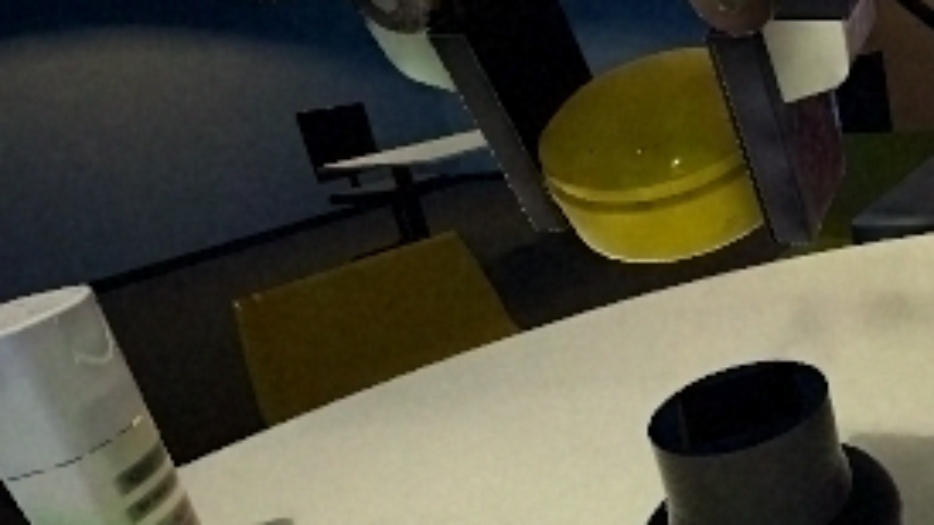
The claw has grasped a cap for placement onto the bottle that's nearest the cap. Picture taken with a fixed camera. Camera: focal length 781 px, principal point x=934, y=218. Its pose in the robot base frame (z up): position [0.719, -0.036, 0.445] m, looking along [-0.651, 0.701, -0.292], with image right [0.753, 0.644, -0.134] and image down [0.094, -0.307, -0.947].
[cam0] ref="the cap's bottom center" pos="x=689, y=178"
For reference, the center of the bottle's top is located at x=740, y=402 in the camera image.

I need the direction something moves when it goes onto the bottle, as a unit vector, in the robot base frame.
[0.00, 0.00, -1.00]

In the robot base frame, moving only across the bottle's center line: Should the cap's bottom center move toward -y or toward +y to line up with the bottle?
-y

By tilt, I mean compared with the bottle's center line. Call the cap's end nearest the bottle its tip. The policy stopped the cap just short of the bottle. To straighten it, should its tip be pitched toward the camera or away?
Its tip should be pitched toward the camera.

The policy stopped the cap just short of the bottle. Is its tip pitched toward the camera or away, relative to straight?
Its tip is pitched away from the camera.

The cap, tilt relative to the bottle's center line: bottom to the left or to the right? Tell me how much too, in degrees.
8 deg right

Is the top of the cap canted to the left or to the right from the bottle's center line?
Left

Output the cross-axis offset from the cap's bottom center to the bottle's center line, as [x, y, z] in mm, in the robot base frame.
[8.1, -5.1, 0.0]

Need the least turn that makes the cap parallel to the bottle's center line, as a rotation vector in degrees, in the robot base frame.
[-19, -17, 0]

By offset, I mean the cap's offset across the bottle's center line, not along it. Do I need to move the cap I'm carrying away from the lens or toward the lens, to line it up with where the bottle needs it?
I need to move it toward the lens.

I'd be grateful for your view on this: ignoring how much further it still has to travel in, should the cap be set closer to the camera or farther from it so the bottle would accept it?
closer

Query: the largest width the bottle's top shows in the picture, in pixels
188

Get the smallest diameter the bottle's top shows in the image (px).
83

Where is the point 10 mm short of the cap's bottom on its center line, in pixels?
x=670, y=132

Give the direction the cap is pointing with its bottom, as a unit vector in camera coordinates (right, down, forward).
[0.11, 0.73, 0.68]

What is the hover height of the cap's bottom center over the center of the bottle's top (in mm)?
39.2

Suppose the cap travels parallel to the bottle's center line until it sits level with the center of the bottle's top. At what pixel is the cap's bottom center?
x=736, y=379

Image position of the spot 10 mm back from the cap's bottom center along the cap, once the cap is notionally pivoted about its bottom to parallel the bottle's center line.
x=676, y=122
